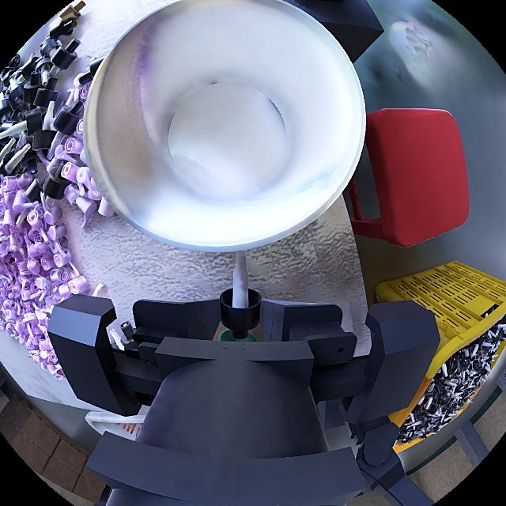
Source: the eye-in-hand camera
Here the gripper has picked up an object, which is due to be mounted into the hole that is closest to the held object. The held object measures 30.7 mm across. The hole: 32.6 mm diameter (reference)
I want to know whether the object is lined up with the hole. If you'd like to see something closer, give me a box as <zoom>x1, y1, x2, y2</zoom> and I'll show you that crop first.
<zoom>180, 230, 340, 390</zoom>
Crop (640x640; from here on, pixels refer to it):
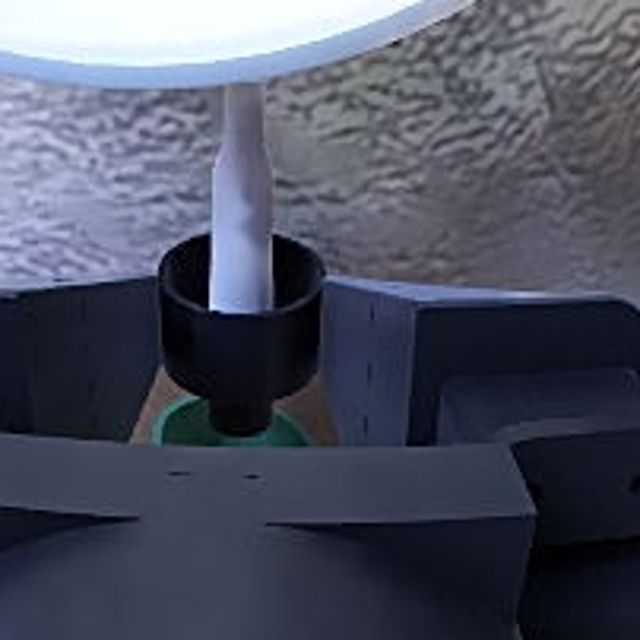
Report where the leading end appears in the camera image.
(240, 416)
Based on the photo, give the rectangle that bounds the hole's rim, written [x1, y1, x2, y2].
[161, 397, 311, 501]
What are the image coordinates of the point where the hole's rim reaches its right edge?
(311, 466)
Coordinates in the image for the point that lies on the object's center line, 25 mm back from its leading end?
(241, 316)
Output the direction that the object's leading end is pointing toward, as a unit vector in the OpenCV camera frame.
[-0.04, 0.94, 0.33]
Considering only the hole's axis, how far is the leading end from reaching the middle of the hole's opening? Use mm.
10.1 mm
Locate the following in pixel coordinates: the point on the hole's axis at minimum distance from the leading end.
(247, 411)
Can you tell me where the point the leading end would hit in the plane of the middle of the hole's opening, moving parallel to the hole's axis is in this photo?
(230, 451)
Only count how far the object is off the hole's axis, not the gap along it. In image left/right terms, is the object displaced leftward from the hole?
Yes
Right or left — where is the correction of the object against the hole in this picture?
Right
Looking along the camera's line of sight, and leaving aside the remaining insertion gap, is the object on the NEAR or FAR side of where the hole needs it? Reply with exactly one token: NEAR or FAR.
NEAR
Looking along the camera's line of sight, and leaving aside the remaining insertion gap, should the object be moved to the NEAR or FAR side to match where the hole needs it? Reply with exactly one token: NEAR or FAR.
FAR
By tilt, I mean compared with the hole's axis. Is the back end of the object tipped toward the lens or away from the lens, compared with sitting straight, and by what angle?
Toward the lens, 3°
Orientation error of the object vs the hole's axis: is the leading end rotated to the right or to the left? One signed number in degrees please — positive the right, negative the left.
12
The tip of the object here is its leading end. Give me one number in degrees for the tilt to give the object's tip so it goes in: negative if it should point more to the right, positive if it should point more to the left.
+12°
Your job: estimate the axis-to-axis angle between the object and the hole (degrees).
12°
